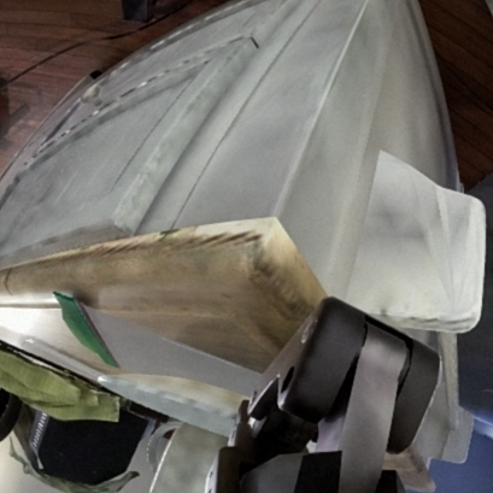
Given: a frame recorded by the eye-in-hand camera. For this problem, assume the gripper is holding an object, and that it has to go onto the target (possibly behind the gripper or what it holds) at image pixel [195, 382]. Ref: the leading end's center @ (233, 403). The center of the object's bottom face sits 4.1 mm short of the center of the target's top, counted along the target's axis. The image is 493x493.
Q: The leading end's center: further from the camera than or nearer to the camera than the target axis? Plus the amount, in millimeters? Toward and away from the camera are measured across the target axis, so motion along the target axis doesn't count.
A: Unclear from this view: somewhere between 4 mm nearer and 16 mm further. I'd look again from closer, or from another side.

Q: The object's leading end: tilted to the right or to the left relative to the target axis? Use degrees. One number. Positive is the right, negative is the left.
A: -0.5
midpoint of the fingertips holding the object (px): (257, 418)
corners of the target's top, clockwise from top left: (31, 285), (385, 422), (279, 428), (93, 358)
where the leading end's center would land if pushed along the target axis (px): (235, 398)
